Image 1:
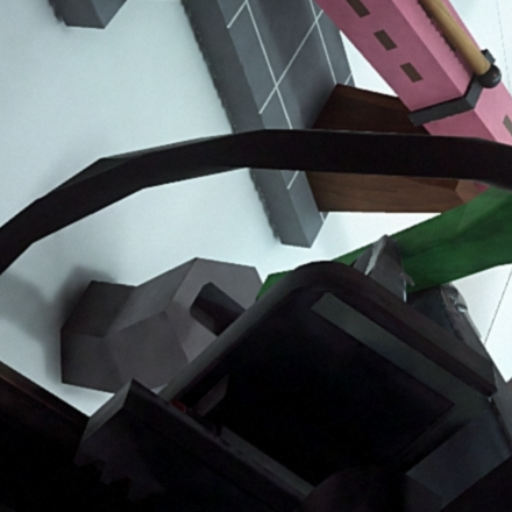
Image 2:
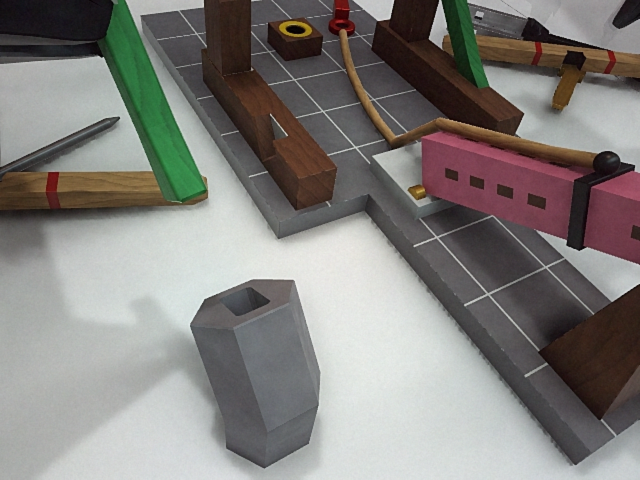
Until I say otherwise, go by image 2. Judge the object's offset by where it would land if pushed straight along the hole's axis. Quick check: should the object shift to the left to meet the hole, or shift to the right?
It should shift to the right.
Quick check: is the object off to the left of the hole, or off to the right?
It's off to the left.
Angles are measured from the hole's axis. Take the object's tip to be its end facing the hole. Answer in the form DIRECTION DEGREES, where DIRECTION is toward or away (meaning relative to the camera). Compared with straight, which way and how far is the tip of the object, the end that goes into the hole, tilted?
toward 2
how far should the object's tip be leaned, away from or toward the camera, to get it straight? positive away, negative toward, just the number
+2°
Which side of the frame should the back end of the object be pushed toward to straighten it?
Right
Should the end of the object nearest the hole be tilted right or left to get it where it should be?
left
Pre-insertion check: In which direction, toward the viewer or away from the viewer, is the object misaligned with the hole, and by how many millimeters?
Toward the viewer, 0.6 mm
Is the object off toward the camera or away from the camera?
toward the camera
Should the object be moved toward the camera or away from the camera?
away from the camera
